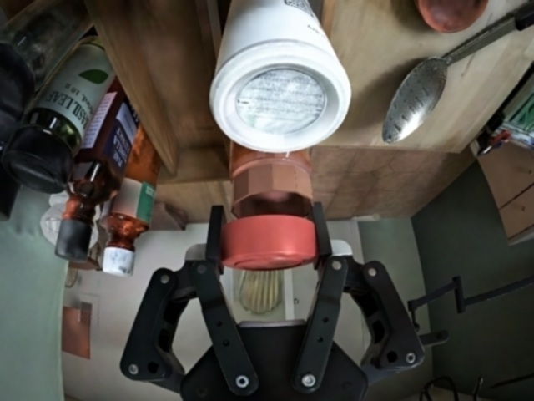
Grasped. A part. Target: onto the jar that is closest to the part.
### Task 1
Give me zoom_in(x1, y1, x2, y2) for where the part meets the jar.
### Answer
zoom_in(190, 130, 390, 330)
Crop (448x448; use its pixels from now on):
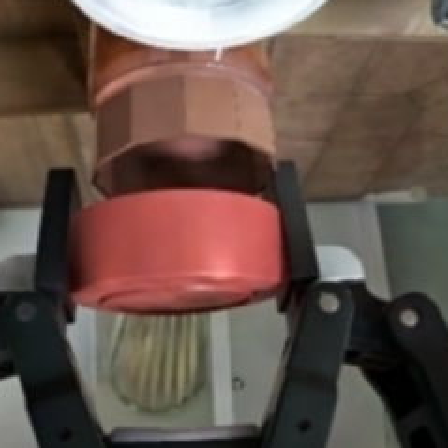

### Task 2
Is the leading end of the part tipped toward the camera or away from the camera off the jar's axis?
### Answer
toward

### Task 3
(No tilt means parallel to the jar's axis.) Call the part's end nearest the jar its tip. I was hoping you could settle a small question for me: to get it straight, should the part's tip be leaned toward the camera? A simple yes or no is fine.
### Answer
No

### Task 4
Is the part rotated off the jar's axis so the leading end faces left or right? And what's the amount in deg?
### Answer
0°

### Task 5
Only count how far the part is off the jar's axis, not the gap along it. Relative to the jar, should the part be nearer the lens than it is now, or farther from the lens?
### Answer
Nearer

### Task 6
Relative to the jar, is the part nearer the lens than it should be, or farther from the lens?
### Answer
Farther
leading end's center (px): [174, 226]
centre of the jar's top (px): [185, 179]
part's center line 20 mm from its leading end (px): [177, 301]
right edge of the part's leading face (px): [280, 220]
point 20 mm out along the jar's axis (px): [190, 252]

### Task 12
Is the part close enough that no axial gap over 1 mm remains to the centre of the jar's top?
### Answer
no
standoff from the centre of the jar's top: 11 mm
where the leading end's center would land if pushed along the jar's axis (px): [172, 186]
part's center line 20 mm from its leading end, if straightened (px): [177, 301]
